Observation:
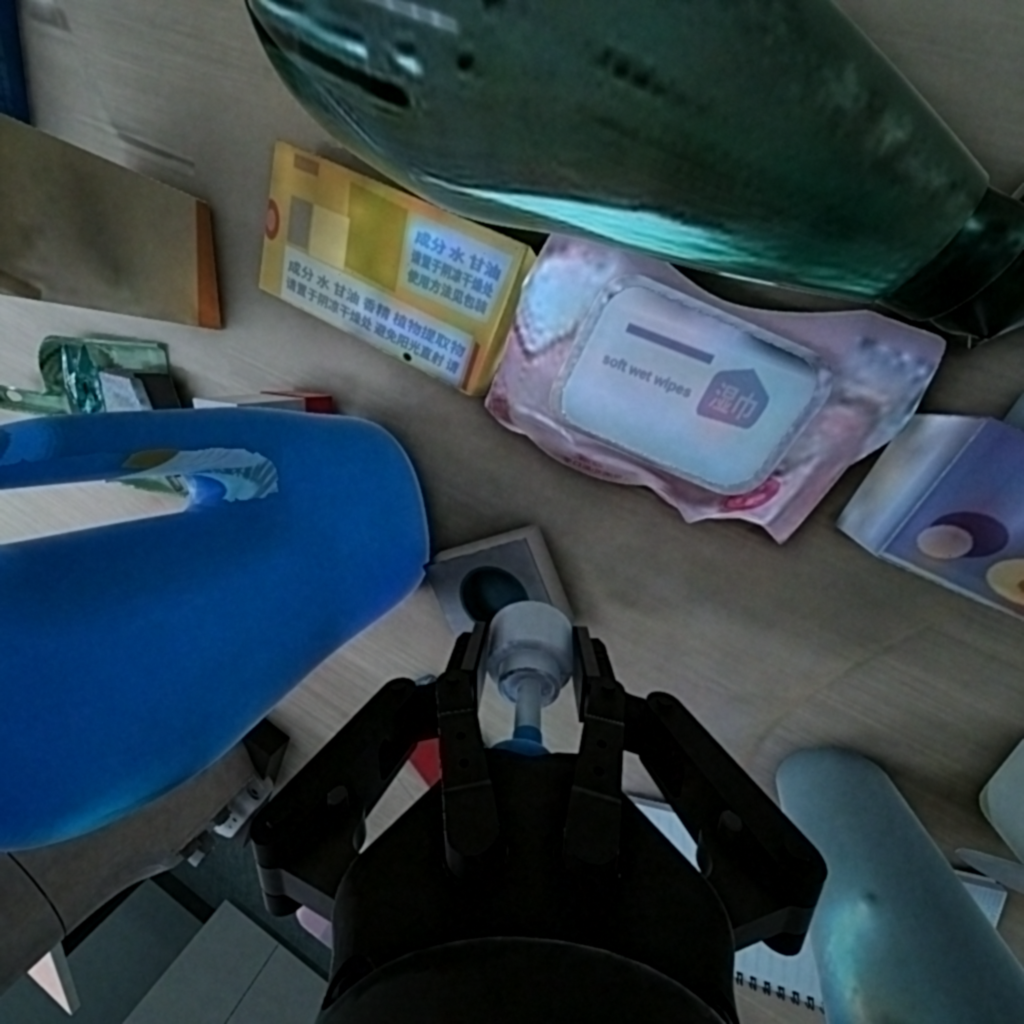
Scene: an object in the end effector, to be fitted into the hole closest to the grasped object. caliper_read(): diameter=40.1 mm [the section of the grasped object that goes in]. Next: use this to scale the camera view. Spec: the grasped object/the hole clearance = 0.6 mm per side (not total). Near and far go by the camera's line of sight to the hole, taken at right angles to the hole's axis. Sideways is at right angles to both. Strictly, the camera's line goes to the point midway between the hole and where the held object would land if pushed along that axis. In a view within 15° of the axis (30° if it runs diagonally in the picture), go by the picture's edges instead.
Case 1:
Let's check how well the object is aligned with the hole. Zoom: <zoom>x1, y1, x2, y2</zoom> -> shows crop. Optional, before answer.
<zoom>420, 490, 720, 790</zoom>
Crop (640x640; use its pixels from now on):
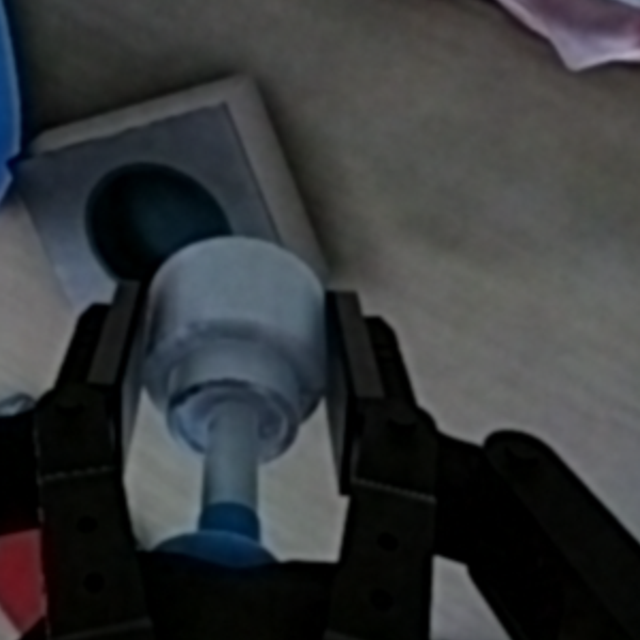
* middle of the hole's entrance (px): [157, 236]
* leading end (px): [236, 304]
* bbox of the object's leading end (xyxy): [149, 236, 324, 366]
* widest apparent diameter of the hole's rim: 146 px
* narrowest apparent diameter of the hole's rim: 117 px
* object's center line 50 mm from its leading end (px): [231, 512]
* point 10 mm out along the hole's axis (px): [143, 254]
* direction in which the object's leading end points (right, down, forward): [0.06, -0.46, 0.89]
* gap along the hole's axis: 36.0 mm
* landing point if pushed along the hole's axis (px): [274, 227]
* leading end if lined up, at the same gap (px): [103, 309]

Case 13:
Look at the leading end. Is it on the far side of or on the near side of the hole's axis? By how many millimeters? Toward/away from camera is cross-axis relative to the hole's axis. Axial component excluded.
near side, 23.7 mm

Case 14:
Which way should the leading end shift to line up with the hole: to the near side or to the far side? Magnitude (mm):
far side, 23.7 mm

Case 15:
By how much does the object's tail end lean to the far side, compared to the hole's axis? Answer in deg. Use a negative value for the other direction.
1

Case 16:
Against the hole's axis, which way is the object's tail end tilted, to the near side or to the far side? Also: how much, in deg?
far side, 1°

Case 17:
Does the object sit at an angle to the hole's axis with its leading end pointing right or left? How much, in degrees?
left, 18°

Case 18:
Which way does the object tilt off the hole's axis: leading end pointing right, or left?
left
